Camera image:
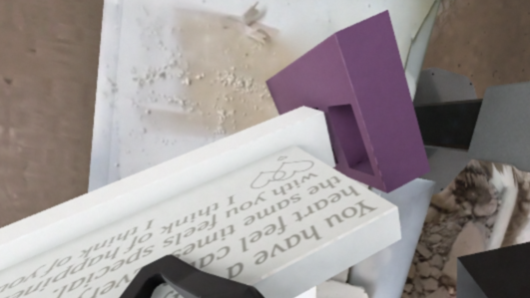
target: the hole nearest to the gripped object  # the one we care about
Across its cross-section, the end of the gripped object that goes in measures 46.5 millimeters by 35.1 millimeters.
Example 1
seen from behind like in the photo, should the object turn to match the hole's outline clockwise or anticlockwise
anticlockwise
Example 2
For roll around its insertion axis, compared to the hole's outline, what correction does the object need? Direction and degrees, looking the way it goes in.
Counterclockwise 11°
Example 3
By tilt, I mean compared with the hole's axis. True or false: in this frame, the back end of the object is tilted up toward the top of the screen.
True
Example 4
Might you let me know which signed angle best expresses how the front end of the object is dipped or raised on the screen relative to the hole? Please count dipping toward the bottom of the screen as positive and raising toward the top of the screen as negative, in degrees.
+2°
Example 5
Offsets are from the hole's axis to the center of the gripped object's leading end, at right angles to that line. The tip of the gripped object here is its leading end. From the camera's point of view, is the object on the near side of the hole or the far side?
The near side.
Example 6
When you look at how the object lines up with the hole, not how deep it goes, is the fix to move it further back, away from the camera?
Yes
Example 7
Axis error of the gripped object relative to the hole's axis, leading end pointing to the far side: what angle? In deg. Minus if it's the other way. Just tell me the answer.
5
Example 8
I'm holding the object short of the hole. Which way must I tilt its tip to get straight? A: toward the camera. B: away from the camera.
A
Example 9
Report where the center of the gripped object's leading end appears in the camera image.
[320, 135]
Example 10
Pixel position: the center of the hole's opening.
[320, 135]
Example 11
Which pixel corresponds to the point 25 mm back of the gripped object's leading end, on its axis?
[293, 147]
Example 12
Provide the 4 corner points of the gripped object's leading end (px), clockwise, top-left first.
[304, 105], [324, 111], [336, 166], [316, 155]
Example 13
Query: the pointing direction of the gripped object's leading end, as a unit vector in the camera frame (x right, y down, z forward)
[0.89, -0.42, 0.21]
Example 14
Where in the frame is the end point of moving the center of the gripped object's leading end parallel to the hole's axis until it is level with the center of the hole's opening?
[326, 132]
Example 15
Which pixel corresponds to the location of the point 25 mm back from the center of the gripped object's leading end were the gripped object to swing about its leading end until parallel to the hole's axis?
[293, 148]
